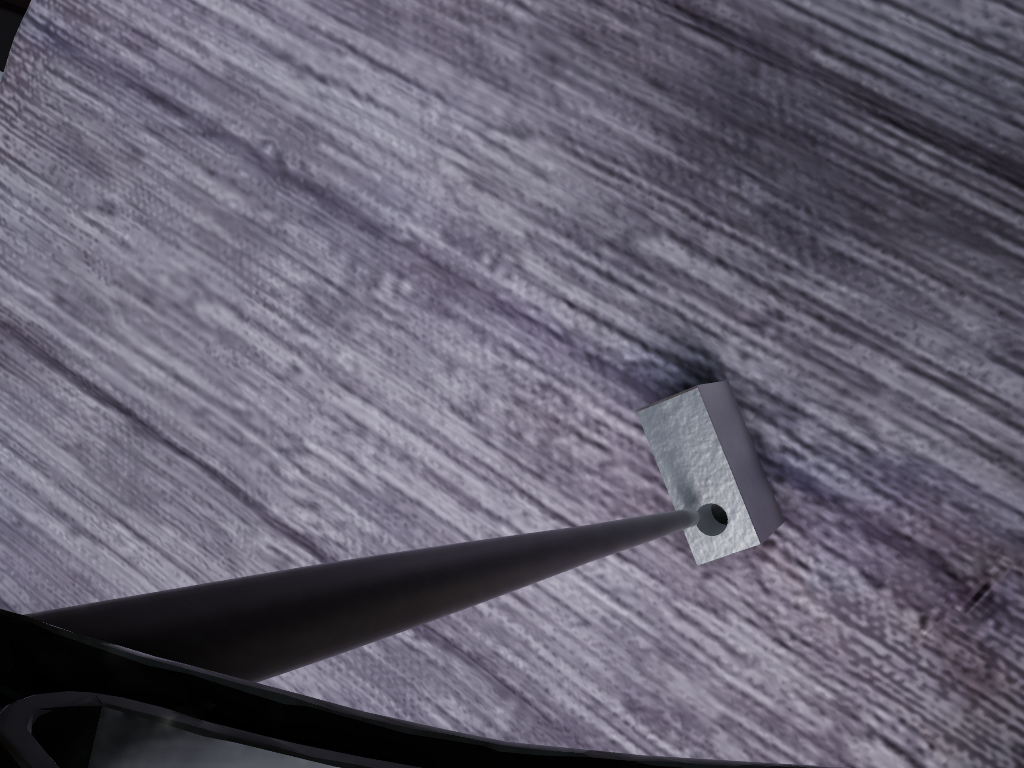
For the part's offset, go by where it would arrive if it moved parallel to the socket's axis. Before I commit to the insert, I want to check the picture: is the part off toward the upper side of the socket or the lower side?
It's off toward the upper side in the picture.
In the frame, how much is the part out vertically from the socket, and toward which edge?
1 mm, toward the top edge
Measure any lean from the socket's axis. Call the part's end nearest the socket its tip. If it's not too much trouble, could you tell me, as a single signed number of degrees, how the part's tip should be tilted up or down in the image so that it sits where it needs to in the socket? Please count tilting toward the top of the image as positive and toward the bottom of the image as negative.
+4.8°
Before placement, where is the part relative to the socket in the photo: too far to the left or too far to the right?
It's too far to the left.
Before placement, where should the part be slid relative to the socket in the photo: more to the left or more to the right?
It should be slid more to the right.
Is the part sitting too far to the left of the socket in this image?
Yes
